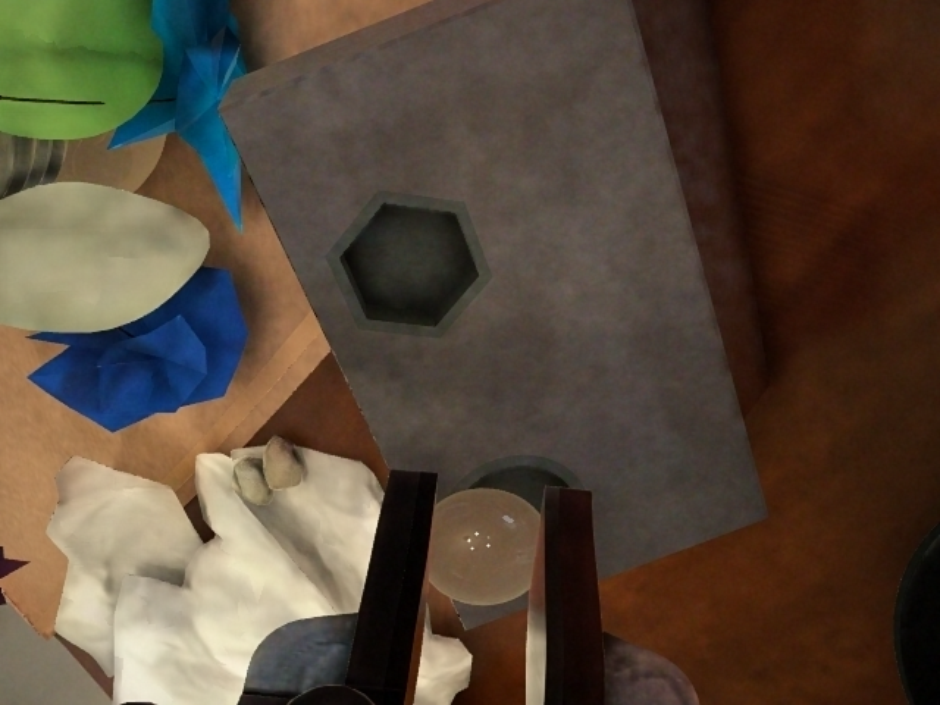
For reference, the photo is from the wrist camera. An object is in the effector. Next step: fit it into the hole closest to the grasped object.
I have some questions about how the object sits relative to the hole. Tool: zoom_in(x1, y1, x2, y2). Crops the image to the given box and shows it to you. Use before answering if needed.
zoom_in(260, 220, 630, 590)
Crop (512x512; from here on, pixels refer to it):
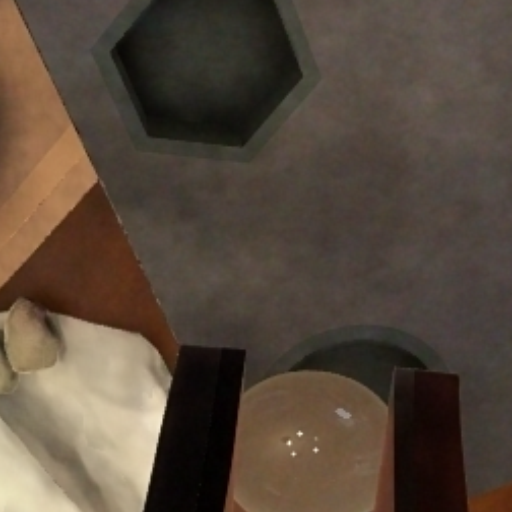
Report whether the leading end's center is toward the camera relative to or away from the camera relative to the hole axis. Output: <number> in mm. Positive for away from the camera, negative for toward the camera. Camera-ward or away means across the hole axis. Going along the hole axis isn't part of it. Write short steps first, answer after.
Leading end at (310,426), hole at (353,413)
Gap along the axis ≈ 16.5 mm
Pushed straight in, it lands at (291,346)
Its miss has a component of 80.9 px toward the camera
Scale that way ≈ 6.83 px/mm
Offset = 80.9 / 6.83 = 11.8 mm
Final answer: -11.8
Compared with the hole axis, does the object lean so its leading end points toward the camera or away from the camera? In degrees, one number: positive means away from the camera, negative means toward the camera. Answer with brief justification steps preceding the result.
Leading end at (310,426)
10 mm back along its center line: (307,491)
If it were straight, that would be at (324,482)
The difference has a component of 4.6 px away from the camera
At about 7.81 px/mm, that's 4.6 / 7.81 = 0.6 mm
Its back end leans asin(0.6 / 10) = 3° that way, so its leading end points toward the camera
Final answer: -3
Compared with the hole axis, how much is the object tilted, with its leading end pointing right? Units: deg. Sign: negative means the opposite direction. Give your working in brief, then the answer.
Leading end at (310,426)
10 mm back along its center line: (307,491)
If it were straight, that would be at (324,482)
The difference has a component of 18.9 px left
At about 9.75 px/mm, that's 18.9 / 9.75 = 1.9 mm
Its back end leans asin(1.9 / 10) = 11° that way, so its leading end points right
Final answer: 11
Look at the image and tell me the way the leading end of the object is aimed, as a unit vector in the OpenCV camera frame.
[0.05, -0.51, 0.86]
